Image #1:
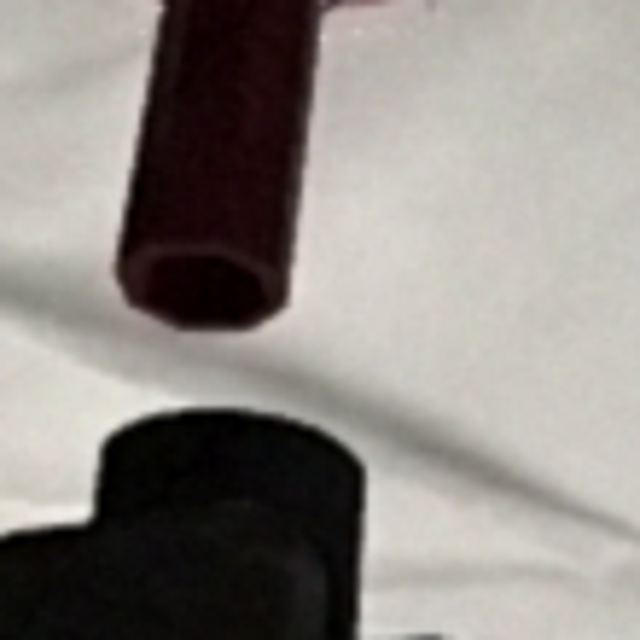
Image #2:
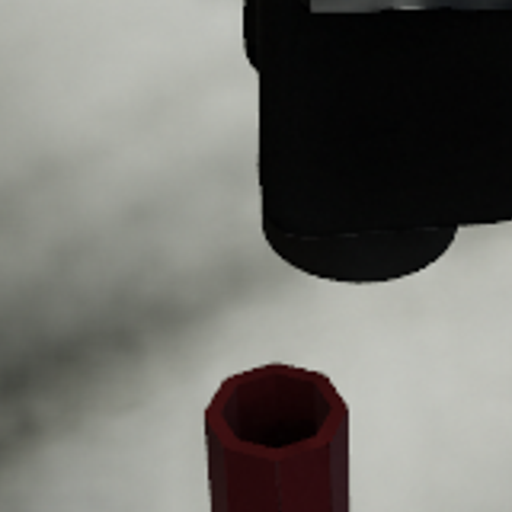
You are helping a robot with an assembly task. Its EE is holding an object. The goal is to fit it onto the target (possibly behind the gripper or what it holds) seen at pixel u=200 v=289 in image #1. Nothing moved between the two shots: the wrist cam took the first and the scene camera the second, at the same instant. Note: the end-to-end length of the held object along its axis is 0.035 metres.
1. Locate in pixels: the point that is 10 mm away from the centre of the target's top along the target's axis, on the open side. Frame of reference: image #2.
(272, 325)
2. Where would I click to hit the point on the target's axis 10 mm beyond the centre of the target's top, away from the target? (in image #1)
(182, 412)
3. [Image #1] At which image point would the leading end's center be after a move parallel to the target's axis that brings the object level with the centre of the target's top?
(262, 234)
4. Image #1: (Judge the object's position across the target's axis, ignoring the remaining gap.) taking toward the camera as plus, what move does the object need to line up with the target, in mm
-8.1 mm
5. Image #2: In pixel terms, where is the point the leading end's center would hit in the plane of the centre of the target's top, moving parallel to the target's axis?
(362, 374)
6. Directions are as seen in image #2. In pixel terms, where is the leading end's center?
(359, 221)
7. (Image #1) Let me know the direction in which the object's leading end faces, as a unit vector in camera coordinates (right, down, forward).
[0.04, -0.74, 0.67]
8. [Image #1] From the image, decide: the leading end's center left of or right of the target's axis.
Right
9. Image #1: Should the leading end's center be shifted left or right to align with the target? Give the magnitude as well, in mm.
3.7 mm left
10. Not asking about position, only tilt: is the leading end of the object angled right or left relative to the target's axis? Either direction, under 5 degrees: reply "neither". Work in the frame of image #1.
neither
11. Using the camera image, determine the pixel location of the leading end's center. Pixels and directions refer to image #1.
(232, 467)
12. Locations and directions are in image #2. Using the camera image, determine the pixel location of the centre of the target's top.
(276, 410)
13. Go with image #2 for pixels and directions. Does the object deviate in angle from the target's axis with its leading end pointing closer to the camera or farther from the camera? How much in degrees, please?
1 degree farther
